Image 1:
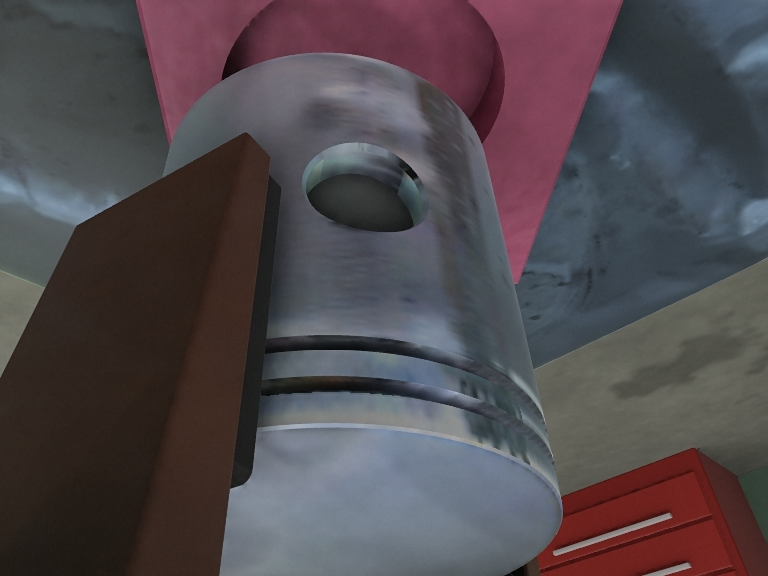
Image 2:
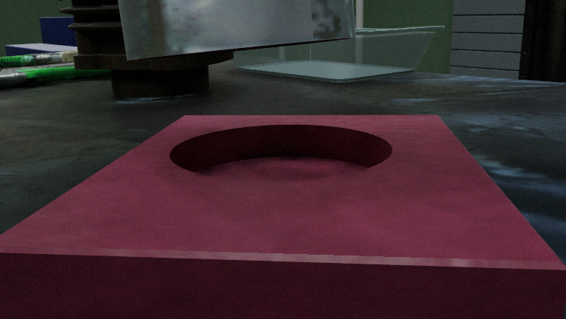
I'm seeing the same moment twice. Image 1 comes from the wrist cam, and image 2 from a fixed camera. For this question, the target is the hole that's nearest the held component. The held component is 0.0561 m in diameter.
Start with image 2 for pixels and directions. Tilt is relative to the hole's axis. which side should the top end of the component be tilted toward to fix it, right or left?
right

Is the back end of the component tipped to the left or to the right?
left

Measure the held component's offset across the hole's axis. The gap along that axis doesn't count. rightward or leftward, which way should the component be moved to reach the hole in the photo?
rightward

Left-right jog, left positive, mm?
-8.9 mm

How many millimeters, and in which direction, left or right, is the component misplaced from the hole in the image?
8.9 mm, left

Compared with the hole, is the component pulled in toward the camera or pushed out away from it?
Pushed out

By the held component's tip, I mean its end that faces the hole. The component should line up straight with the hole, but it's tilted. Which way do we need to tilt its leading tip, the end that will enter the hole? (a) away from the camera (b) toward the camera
a

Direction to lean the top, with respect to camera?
Toward the camera.
